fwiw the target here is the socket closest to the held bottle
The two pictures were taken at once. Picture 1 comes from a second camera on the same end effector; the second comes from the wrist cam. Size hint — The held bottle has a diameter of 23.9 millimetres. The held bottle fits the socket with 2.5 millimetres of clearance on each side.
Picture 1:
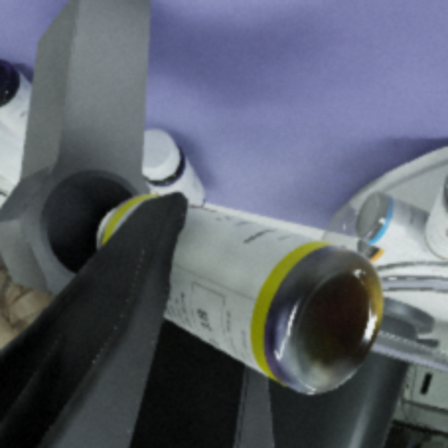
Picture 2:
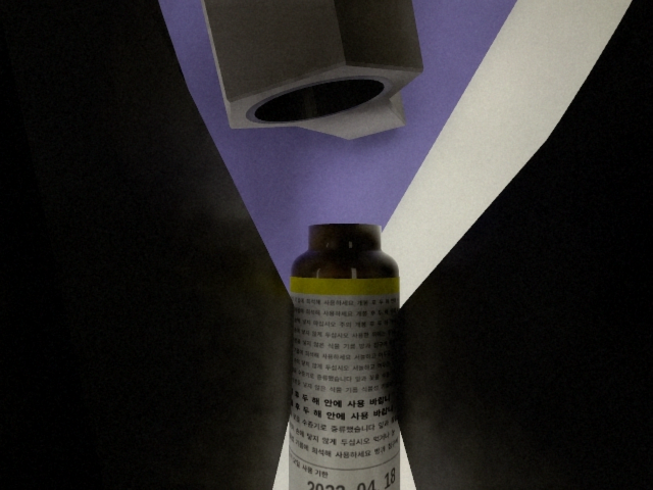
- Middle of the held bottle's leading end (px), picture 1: (126, 236)
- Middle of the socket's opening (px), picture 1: (96, 227)
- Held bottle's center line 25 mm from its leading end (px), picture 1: (182, 260)
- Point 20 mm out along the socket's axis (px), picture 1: (120, 225)
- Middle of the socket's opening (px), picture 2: (319, 103)
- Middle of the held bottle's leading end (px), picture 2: (344, 226)
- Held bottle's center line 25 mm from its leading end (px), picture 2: (344, 340)
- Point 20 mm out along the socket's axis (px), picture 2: (337, 192)
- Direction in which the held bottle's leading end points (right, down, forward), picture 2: [0.00, -1.00, 0.03]
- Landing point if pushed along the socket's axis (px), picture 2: (318, 99)
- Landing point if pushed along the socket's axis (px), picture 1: (92, 238)
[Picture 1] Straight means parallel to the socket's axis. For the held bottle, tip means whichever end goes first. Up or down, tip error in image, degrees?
Up 13°
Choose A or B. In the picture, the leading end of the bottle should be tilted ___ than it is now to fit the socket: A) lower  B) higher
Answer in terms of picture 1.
A
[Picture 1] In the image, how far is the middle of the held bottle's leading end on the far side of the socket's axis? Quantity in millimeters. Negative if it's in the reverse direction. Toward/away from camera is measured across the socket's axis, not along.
-1
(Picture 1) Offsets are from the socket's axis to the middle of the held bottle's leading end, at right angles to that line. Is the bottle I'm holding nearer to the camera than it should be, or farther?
It's nearer than it should be.
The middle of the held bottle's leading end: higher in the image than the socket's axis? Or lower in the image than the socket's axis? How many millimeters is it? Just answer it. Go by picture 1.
3 mm lower
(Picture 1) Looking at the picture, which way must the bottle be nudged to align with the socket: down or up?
Up
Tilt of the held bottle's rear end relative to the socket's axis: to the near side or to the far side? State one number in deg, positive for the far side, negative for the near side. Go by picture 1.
7
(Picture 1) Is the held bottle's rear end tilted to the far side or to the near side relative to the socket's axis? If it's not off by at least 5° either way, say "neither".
Far side
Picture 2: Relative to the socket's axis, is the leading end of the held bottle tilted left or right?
Right
